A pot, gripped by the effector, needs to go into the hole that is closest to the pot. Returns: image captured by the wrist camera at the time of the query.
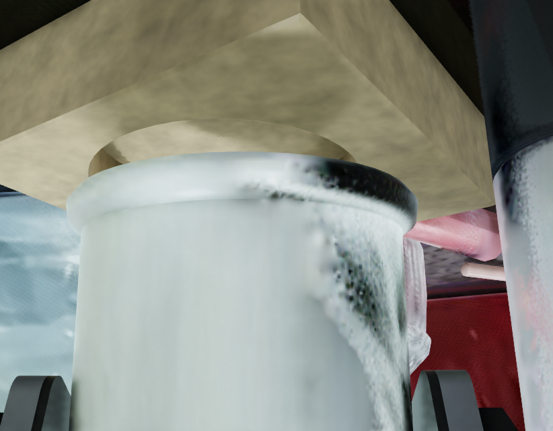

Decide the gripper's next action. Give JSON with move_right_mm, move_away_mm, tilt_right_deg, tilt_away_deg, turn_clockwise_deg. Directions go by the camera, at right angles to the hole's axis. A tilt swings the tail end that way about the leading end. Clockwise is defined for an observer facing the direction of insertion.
{"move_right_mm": -3.7, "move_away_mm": 33.1, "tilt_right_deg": -1, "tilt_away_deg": -8, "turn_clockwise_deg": 0}
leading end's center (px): (241, 203)
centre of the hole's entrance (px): (224, 184)
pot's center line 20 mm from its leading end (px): (240, 309)
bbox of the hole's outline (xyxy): [88, 118, 361, 230]
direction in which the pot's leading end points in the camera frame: [0.01, -0.97, 0.23]
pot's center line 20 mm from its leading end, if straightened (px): (240, 306)
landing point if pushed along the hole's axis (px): (242, 117)
